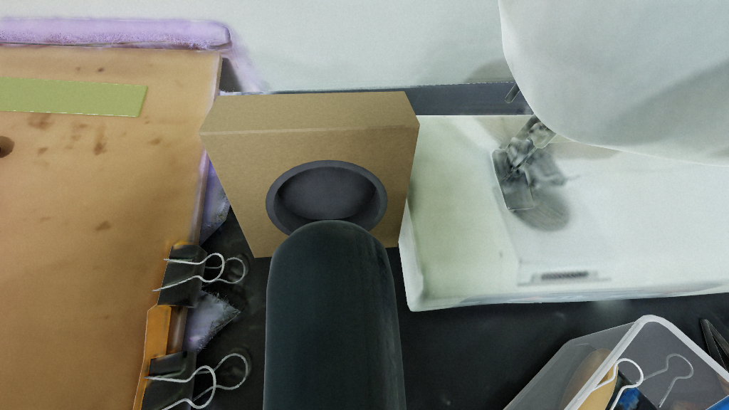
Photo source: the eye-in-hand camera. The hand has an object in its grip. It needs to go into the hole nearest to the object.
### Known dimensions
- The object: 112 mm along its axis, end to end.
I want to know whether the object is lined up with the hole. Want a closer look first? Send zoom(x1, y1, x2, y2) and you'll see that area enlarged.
zoom(80, 10, 480, 410)
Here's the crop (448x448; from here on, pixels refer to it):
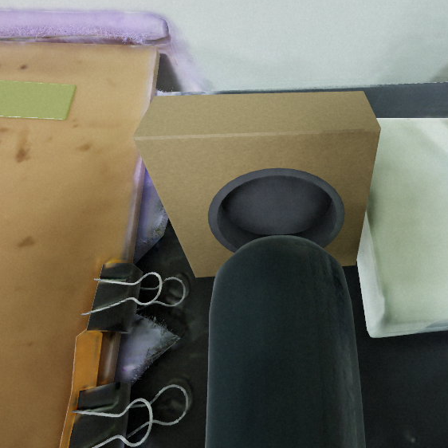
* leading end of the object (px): (280, 264)
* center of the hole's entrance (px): (278, 222)
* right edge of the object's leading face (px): (329, 262)
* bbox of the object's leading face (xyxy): [229, 232, 328, 291]
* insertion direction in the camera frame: [-0.11, -0.72, 0.69]
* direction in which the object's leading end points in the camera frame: [-0.10, -0.72, 0.69]
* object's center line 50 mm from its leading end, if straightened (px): (284, 395)
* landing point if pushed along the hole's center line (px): (279, 231)

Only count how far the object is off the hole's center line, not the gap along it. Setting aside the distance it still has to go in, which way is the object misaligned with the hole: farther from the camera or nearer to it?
Farther

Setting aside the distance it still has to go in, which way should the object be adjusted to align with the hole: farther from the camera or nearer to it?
Nearer

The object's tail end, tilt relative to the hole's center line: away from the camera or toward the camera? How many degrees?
0°
